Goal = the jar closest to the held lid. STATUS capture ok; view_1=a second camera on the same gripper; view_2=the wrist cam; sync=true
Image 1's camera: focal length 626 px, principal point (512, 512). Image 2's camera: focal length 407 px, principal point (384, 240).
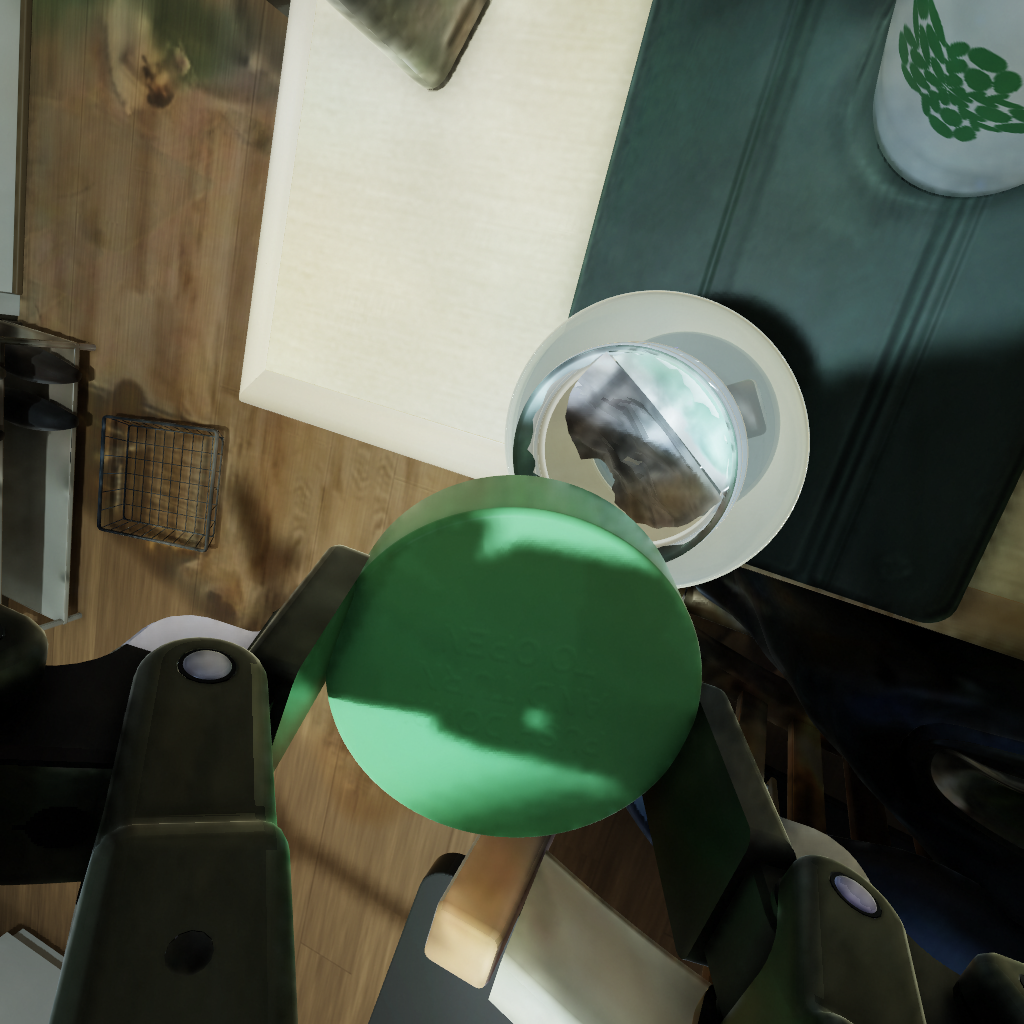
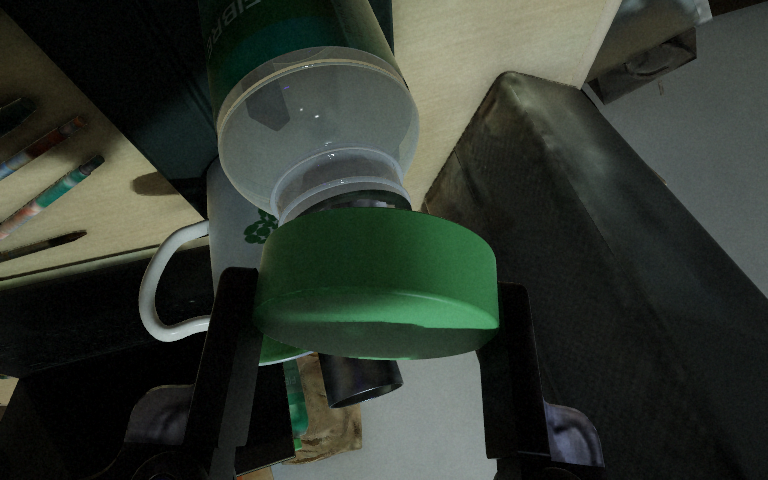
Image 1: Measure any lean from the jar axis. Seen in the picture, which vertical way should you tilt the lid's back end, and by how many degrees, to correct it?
Up, 7°
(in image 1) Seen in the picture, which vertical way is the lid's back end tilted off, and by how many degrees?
Down, 7°
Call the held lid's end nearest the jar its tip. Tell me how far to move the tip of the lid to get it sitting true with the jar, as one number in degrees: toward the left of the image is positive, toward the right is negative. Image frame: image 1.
-18°
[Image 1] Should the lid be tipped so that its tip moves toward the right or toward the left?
Its tip should move toward the right.
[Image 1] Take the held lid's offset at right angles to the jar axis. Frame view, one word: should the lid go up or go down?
up
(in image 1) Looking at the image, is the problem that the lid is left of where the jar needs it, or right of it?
It's left of it.
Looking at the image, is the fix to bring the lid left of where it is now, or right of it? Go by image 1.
The fix is to bring it right.
